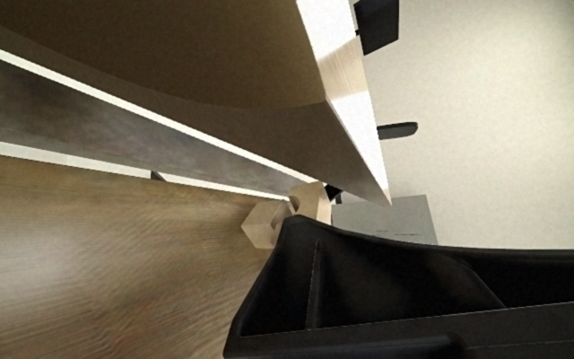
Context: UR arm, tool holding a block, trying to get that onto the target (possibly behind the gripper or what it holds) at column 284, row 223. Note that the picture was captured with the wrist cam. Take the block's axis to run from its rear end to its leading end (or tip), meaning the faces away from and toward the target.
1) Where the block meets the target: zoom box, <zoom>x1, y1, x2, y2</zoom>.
<zoom>220, 160, 360, 300</zoom>
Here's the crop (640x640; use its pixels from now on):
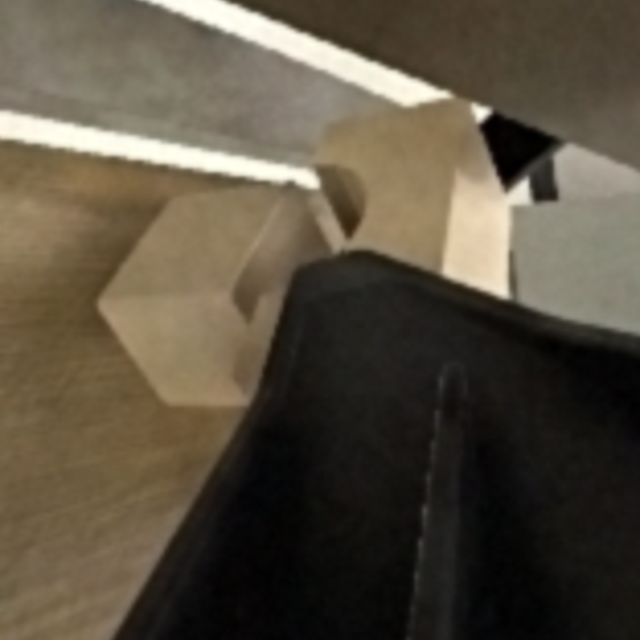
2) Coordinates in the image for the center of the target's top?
(297, 289)
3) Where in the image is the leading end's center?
(319, 288)
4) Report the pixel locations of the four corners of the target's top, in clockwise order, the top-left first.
(294, 173), (352, 285), (300, 416), (227, 295)
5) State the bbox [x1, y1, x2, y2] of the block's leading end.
[229, 123, 376, 504]
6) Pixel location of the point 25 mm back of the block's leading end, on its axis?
(457, 269)
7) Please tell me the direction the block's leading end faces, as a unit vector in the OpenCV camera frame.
[-0.89, 0.22, 0.39]
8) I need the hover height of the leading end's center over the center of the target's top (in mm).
4.5 mm
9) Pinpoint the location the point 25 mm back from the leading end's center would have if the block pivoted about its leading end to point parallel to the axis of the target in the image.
(453, 279)
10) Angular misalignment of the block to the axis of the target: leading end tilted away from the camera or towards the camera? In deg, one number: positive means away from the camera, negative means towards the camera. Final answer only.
-5
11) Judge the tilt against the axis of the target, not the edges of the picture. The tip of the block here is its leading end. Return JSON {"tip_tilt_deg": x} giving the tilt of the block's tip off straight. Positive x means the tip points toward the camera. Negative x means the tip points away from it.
{"tip_tilt_deg": 5}
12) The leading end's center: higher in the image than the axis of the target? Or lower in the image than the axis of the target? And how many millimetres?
Lower, 0.1 mm
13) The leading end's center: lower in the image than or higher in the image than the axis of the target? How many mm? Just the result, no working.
Lower, 0.1 mm
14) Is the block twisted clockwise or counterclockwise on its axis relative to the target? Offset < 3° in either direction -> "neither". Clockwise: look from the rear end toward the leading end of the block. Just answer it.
neither
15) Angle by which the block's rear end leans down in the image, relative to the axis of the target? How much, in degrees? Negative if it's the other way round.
-3
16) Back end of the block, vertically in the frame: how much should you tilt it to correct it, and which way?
3°, down
